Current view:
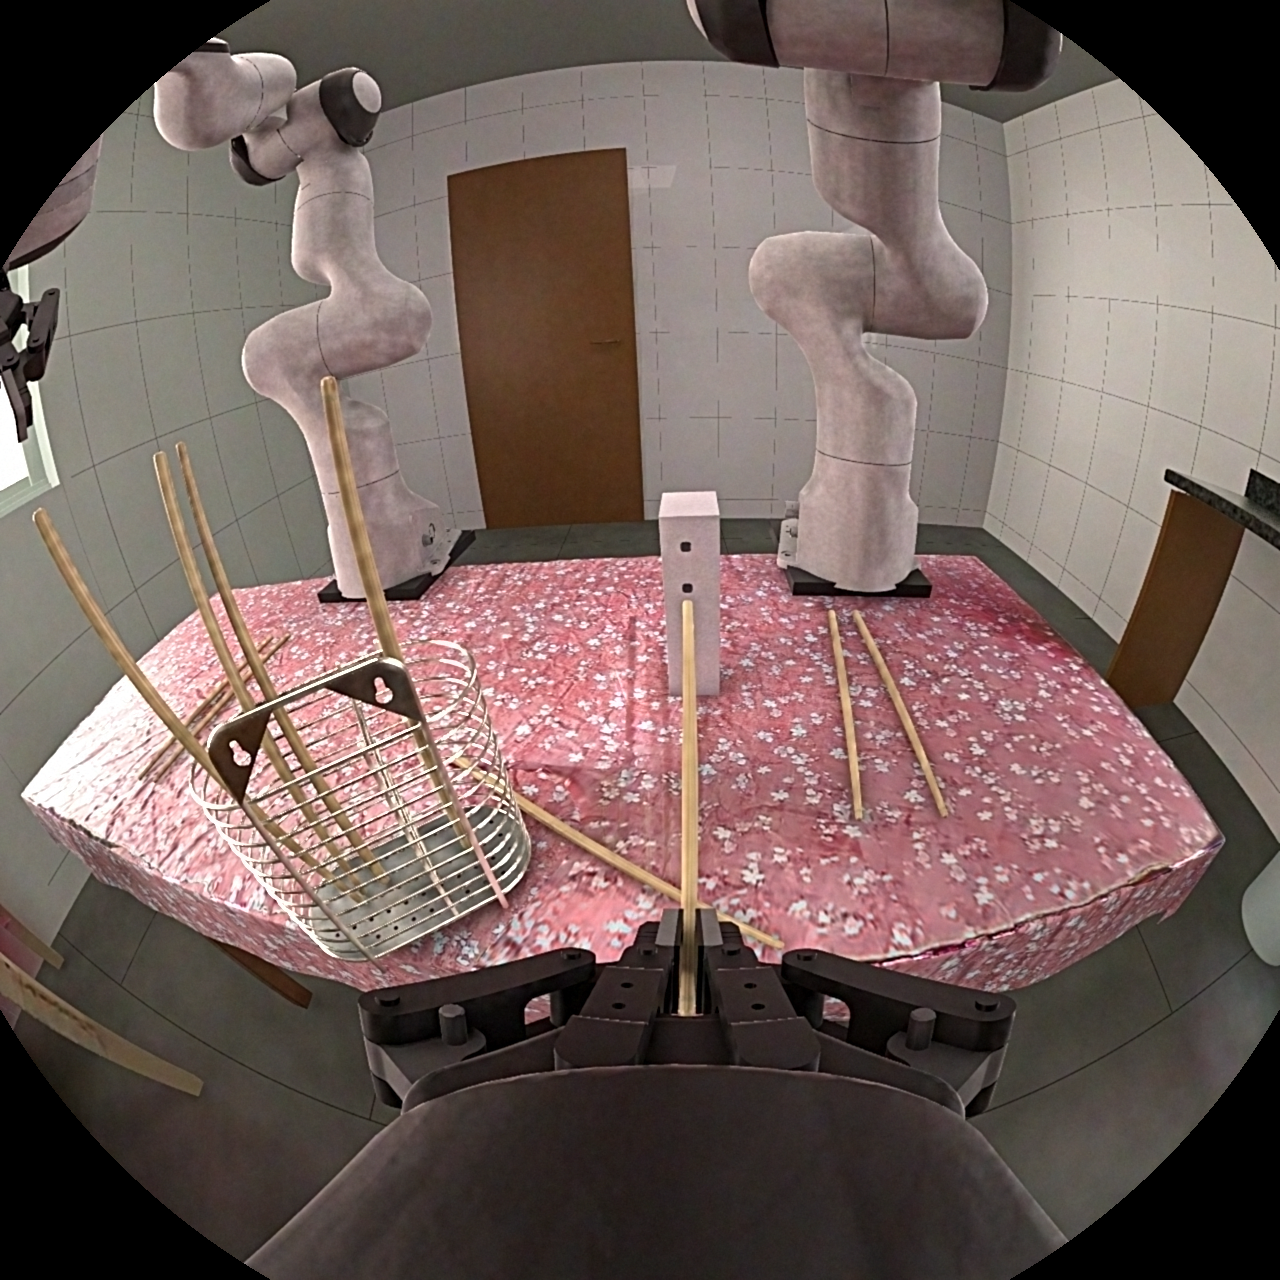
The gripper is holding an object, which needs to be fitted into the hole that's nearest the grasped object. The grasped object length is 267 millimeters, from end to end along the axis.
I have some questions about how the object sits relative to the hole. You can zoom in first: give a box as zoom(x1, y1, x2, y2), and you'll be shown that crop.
zoom(630, 550, 730, 650)
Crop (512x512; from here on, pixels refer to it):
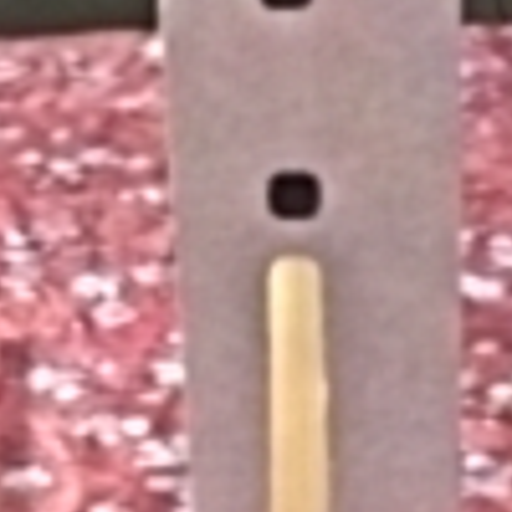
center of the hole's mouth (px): (294, 195)
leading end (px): (295, 271)
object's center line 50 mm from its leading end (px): (299, 470)
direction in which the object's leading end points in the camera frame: [0.07, -0.54, 0.84]
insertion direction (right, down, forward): [0.09, -0.54, 0.84]
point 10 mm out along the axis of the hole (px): (293, 228)
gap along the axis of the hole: 1.5 cm
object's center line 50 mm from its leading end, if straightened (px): (291, 471)
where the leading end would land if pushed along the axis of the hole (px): (296, 222)
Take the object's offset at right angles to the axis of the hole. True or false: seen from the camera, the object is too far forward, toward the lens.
False
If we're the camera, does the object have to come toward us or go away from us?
toward us
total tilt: 1°
